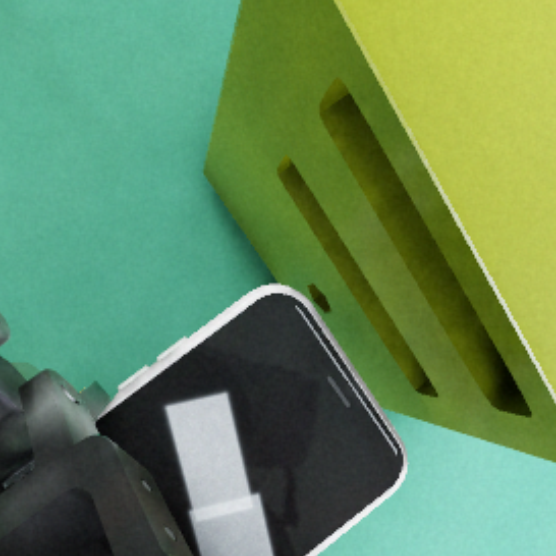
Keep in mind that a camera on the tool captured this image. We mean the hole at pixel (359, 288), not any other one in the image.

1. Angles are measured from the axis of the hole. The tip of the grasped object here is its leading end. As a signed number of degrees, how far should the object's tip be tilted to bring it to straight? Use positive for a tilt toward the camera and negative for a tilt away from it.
-3°
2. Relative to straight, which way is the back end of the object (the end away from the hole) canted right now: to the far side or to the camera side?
Far side
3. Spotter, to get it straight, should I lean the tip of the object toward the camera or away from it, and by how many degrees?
Away from the camera, 3°
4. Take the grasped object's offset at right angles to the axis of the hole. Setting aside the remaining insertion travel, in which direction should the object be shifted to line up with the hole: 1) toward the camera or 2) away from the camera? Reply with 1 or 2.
1
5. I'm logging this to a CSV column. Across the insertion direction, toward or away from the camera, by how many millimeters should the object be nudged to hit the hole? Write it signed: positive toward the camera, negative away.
10.2
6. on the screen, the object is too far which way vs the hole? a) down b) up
a
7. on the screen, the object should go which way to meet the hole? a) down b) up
b
